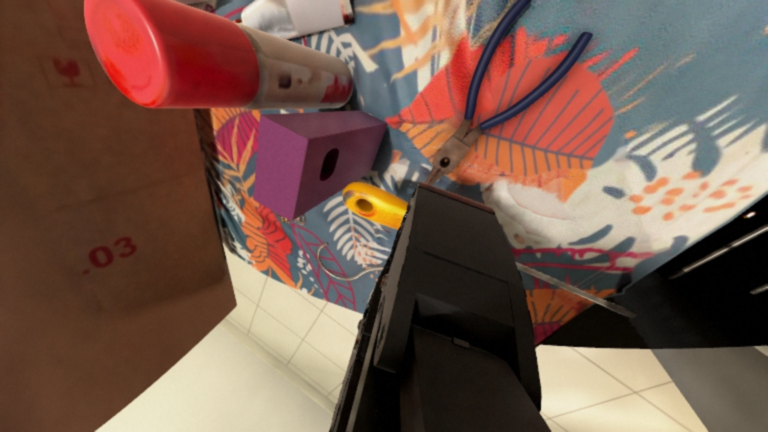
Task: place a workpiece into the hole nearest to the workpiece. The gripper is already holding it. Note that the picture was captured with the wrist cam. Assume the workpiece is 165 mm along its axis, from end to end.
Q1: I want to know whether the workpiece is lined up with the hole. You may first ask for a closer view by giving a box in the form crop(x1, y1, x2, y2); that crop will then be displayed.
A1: crop(290, 130, 440, 280)
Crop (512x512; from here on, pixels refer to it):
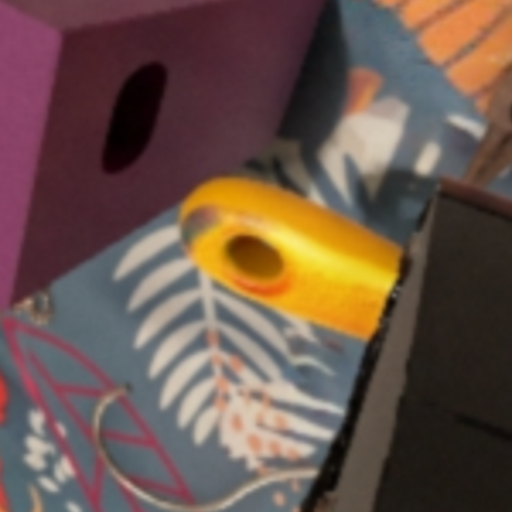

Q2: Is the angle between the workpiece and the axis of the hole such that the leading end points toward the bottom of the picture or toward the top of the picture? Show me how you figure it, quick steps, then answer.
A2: Leading end at [182, 206]
30 mm back along its center line: [341, 276]
If it were straight, that would be at [334, 289]
The difference has a component of 14.8 px toward the top of the picture
At about 5.96 px/mm, that's 14.8 / 5.96 = 2.5 mm
Its back end leans asin(2.5 / 30) = 5° that way, so its leading end points toward the bottom of the picture
Answer: Down

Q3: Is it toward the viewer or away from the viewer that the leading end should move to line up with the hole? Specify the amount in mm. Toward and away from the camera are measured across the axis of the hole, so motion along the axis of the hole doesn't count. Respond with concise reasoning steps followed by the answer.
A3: Leading end at [182, 206], hole at [134, 119]
Gap along the axis ≈ 13.3 mm
Pushed straight in, it lands at [117, 171]
Its miss has a component of 8.7 px away from the viewer
Scale that way ≈ 2.47 px/mm
Offset = 8.7 / 2.47 = 3.5 mm
Answer: 3.5 mm toward

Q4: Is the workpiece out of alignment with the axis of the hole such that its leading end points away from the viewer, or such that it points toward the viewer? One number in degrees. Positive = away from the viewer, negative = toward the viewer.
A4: -1

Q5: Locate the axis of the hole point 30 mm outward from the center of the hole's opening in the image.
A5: [288, 200]

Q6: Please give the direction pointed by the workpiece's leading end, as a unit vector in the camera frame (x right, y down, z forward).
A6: [-0.91, -0.40, 0.12]

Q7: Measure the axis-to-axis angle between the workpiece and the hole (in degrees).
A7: 5
